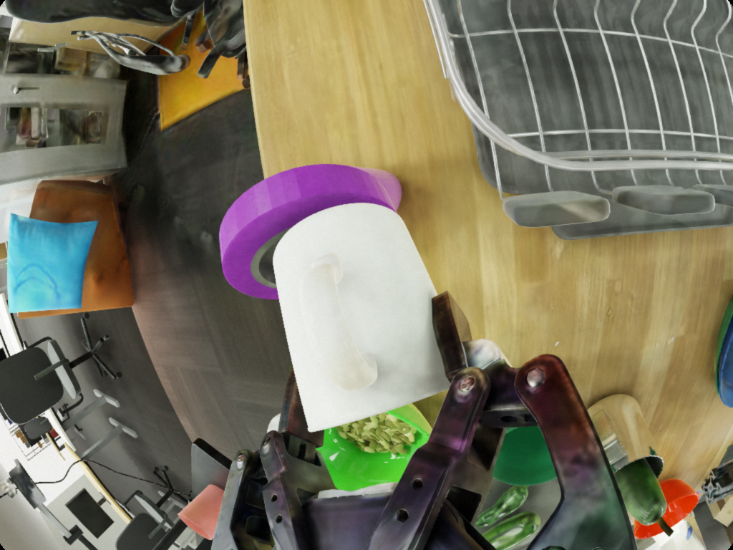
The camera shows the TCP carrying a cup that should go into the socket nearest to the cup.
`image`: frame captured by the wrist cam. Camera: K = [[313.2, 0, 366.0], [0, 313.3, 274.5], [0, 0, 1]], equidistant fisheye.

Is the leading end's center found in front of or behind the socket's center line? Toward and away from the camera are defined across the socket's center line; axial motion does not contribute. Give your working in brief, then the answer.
Leading end at (337, 240), socket at (315, 258)
Gap along the axis ≈ 11.4 mm
Pushed straight in, it lands at (331, 222)
Its miss has a component of 28.5 px toward the viewer
Scale that way ≈ 0.95 px/mm
Offset = 28.5 / 0.95 = 30.0 mm
Answer: In front
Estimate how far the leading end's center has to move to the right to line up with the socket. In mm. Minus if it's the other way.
-14.6
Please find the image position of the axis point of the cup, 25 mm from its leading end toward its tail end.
(351, 284)
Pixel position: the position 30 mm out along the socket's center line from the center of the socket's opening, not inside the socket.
(328, 302)
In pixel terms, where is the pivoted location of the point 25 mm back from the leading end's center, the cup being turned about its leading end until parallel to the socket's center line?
(352, 284)
